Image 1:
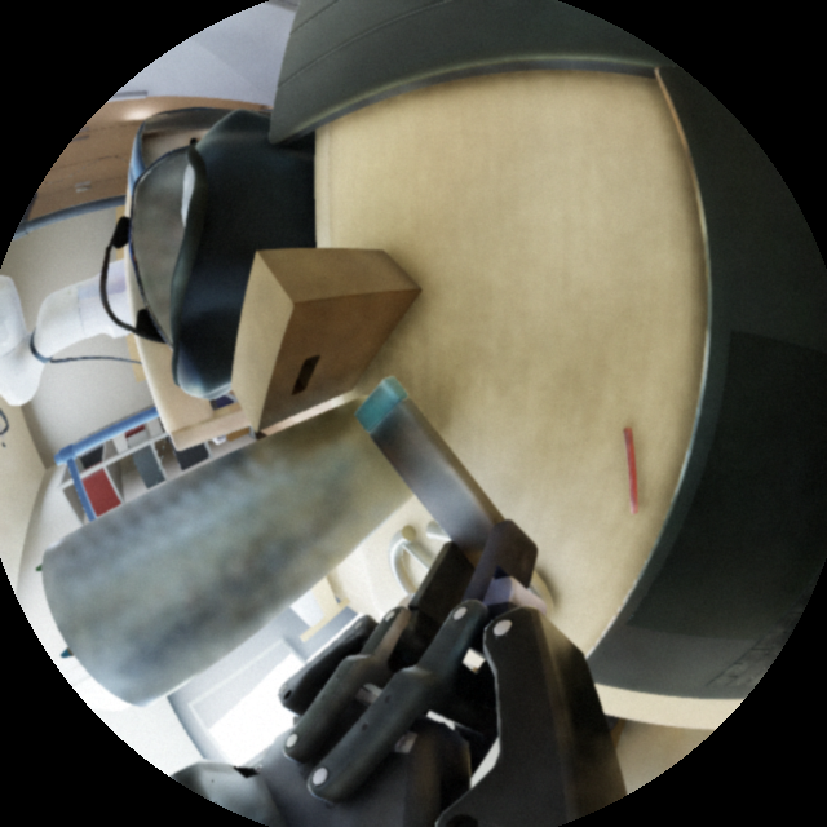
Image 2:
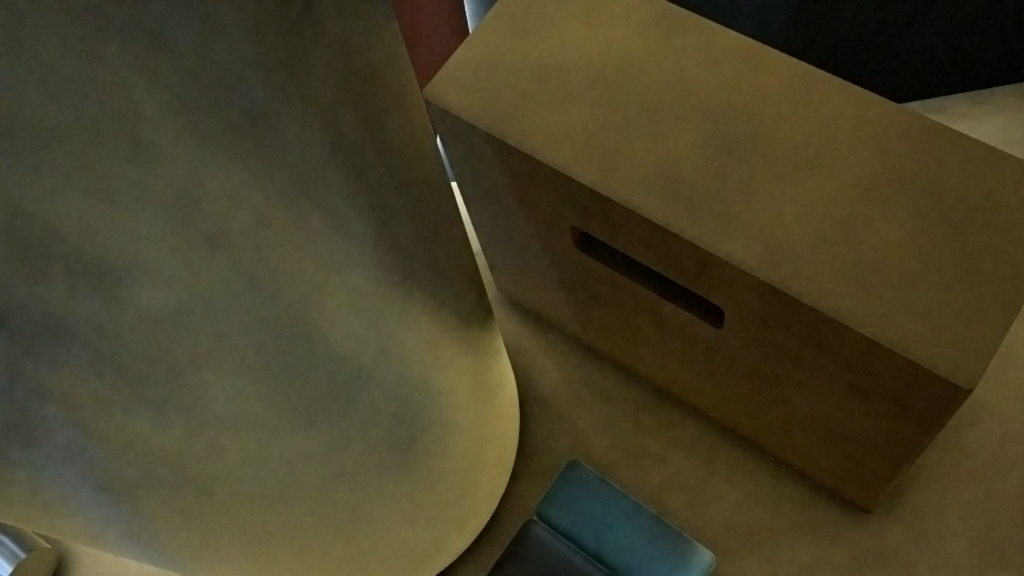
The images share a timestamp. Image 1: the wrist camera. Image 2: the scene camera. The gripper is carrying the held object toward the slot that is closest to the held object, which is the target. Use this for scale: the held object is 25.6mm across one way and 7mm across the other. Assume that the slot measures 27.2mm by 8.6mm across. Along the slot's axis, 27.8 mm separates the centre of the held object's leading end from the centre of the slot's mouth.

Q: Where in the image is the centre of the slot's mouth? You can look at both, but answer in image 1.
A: [304, 376]

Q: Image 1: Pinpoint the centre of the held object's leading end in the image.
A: [372, 395]

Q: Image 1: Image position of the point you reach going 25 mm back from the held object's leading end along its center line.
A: [409, 444]

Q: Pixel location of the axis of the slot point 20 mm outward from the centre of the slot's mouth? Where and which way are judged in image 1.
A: [328, 410]

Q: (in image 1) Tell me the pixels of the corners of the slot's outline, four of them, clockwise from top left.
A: [305, 359], [321, 354], [304, 390], [290, 396]

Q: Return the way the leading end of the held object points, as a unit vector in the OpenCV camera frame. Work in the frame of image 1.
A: [-0.61, -0.78, 0.11]

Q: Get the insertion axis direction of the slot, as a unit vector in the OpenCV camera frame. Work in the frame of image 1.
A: [-0.61, -0.78, 0.12]

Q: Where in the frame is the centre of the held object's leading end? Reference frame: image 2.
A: [643, 507]

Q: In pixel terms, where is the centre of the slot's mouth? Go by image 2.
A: [645, 277]

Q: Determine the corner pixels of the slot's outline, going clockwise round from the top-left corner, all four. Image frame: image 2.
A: [568, 222], [725, 309], [722, 332], [573, 247]

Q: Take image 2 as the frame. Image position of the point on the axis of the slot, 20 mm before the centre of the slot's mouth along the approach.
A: [571, 382]

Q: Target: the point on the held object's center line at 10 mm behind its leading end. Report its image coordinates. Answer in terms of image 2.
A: [604, 563]

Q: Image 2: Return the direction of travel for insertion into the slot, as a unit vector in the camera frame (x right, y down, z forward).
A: [0.58, -0.77, 0.26]

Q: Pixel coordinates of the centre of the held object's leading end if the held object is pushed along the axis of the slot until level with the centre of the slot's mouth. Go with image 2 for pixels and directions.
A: [741, 357]

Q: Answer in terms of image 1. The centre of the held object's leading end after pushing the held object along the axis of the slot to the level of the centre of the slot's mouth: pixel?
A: [334, 345]

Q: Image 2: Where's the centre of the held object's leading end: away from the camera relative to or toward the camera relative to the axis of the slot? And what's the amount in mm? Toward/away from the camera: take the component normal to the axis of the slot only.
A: away, 6 mm

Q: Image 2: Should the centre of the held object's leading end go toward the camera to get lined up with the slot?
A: yes

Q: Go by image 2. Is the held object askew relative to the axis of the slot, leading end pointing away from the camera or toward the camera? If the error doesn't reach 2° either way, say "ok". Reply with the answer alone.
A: ok

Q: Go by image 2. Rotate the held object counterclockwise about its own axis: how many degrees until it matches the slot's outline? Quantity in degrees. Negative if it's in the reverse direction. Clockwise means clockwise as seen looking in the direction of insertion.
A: 6

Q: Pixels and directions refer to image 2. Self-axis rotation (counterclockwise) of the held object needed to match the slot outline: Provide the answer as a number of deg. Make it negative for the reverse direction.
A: 6

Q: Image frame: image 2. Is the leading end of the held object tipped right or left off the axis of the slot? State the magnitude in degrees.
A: right, 1°
